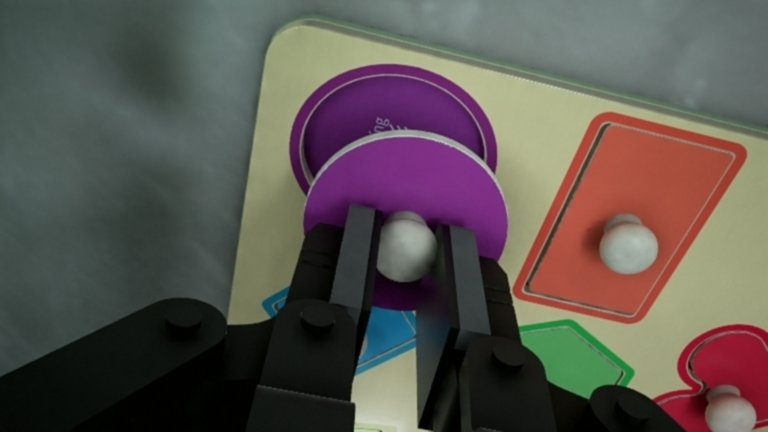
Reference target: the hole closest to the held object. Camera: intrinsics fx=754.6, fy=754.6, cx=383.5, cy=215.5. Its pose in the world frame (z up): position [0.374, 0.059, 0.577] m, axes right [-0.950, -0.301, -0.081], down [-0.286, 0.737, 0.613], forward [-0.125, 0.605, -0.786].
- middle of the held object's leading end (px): (405, 221)
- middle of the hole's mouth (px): (392, 158)
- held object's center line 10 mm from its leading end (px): (404, 247)
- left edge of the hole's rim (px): (300, 148)
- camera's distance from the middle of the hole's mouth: 17.8 cm
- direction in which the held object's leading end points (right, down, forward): [0.04, -0.51, 0.86]
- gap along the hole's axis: 24.0 mm
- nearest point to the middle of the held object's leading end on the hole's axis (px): (384, 221)
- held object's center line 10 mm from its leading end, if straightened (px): (402, 252)
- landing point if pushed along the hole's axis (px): (411, 158)
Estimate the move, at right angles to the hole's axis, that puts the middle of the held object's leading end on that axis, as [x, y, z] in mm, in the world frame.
[4.2, 1.6, 0.0]
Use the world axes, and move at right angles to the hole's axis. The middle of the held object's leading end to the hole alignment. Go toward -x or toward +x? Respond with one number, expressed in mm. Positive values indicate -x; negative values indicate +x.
-4.2
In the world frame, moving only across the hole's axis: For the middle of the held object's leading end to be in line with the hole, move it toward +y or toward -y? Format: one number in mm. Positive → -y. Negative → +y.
-1.6
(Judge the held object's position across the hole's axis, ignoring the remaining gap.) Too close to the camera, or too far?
Too close.
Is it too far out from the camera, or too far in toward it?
Too far in toward the camera, 0.7 mm.
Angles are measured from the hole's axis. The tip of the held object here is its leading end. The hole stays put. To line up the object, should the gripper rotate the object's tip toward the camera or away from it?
Rotate the tip 7.4° toward the camera.
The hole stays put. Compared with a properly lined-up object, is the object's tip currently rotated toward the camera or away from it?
The tip is rotated 7.4° away from the camera.
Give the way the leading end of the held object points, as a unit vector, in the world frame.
[0.00, 0.13, -0.99]
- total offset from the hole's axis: 4.5 mm
